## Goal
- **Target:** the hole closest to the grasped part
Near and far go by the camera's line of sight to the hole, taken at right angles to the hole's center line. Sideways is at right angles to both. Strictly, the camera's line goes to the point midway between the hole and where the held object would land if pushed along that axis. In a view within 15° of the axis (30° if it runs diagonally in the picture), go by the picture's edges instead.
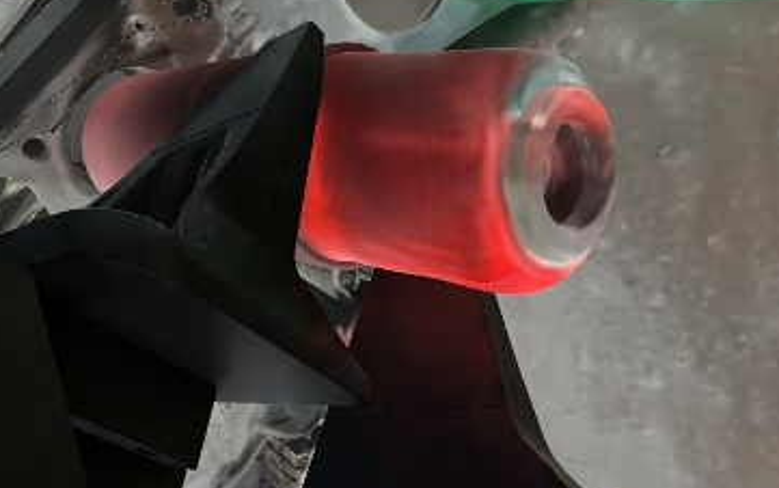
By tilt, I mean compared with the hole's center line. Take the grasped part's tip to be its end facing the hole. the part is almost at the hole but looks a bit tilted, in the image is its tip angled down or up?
its tip is angled down.

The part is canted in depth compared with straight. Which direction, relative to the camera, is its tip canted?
Toward the camera

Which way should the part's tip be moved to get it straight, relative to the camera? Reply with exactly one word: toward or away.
away
